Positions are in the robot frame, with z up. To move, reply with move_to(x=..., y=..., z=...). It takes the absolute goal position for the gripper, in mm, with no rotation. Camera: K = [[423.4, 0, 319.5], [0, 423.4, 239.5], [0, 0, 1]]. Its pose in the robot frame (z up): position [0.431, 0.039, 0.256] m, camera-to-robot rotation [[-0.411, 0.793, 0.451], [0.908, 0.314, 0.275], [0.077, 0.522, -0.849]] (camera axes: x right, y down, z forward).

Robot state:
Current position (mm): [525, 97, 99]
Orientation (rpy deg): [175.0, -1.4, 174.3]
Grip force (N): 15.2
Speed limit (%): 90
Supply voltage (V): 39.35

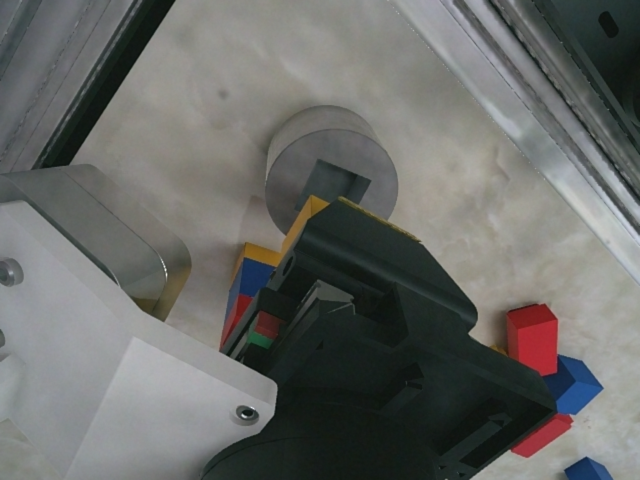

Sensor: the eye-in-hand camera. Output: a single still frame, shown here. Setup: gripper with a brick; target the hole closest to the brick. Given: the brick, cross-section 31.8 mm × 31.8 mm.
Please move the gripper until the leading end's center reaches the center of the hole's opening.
move_to(x=514, y=100, z=74)

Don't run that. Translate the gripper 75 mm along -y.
move_to(x=525, y=22, z=99)
